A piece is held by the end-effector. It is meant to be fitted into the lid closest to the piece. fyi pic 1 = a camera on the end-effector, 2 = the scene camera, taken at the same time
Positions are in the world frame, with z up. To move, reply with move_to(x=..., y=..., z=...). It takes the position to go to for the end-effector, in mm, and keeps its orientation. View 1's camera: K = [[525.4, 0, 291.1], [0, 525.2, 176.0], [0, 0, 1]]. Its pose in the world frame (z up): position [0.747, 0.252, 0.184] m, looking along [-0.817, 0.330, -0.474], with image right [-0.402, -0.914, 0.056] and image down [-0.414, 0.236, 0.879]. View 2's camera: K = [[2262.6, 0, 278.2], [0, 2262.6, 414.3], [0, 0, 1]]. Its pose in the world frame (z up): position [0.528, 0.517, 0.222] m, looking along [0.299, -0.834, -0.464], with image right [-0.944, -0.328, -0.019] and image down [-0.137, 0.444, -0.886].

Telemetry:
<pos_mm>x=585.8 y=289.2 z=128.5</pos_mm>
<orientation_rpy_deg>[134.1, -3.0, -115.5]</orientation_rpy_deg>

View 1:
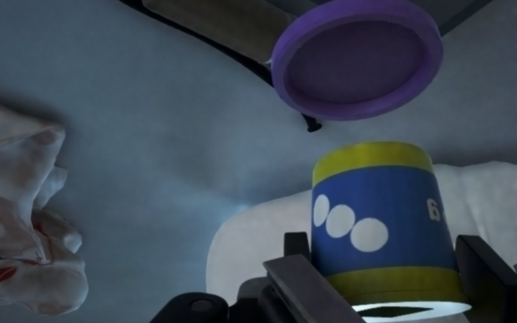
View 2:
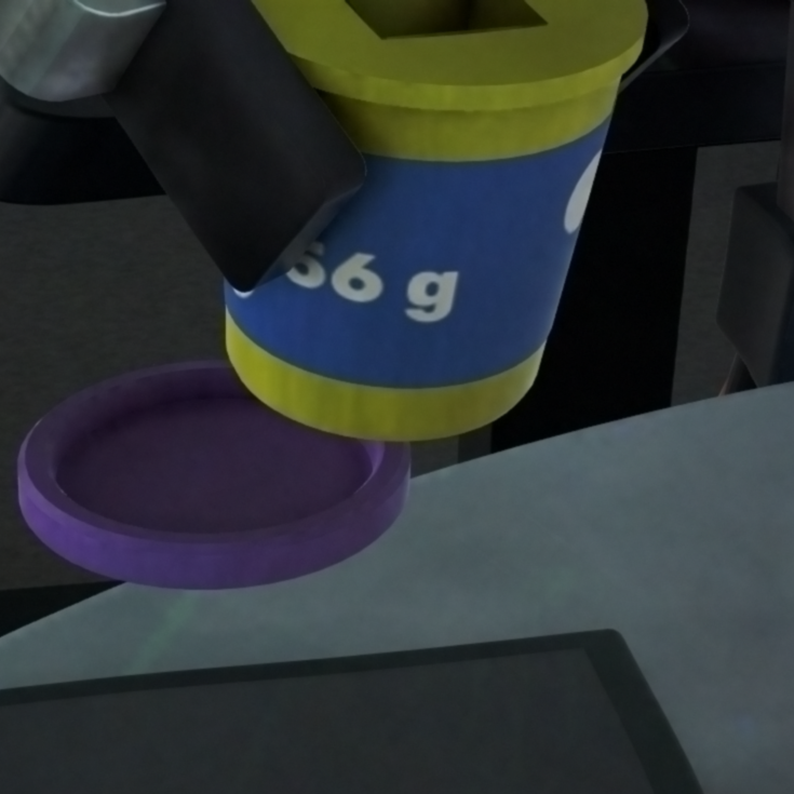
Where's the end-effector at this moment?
x=585.8 y=289.2 z=128.5
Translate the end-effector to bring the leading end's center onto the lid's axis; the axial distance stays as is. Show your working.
Now at x=585.8 y=289.2 z=128.5
Move by x=24.1 y=-4.9 z=0.0
x: 585.8 + 24.1 = 609.9
y: 289.2 - 4.9 = 284.3
z: 128.5 + 0.0 = 128.5
=> move_to(x=609.9, y=284.3, z=128.5)
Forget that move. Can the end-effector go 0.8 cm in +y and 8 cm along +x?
move_to(x=665.8, y=297.2, z=128.5)
